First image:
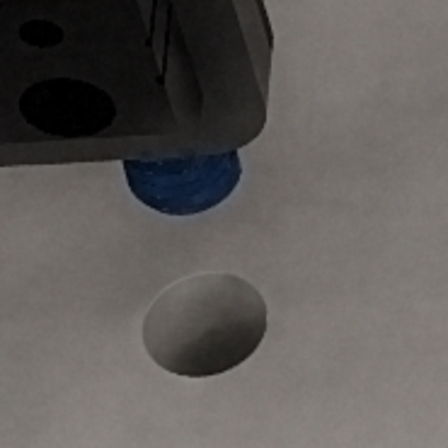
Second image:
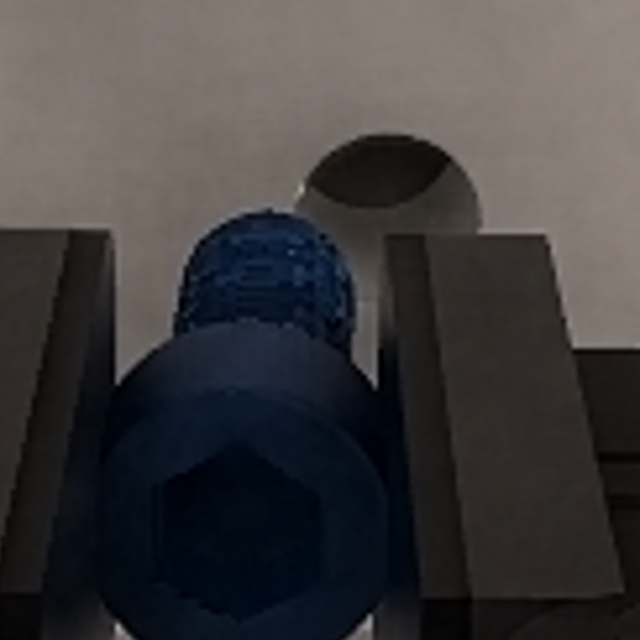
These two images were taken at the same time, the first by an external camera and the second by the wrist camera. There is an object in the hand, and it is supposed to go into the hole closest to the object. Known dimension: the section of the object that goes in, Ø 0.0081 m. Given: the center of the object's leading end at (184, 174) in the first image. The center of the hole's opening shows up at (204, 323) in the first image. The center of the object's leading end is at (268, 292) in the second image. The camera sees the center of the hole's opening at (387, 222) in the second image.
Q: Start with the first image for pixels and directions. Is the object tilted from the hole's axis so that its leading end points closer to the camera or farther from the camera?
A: closer
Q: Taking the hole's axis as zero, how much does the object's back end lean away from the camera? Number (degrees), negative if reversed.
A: 3
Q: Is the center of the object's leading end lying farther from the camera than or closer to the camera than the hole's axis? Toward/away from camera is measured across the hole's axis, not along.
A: farther
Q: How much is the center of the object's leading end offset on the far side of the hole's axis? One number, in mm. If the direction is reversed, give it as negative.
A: 5.8
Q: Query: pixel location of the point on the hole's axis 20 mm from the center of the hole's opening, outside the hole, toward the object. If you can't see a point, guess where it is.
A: (149, 158)
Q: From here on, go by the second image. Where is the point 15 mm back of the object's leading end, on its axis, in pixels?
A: (253, 412)
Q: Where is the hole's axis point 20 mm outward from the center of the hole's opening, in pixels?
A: (412, 376)
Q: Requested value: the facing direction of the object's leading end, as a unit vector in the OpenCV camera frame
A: [0.03, -0.29, 0.96]
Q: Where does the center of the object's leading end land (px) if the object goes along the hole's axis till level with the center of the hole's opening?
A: (263, 221)
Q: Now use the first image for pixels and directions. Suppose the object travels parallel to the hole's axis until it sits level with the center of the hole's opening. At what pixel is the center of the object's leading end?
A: (210, 253)
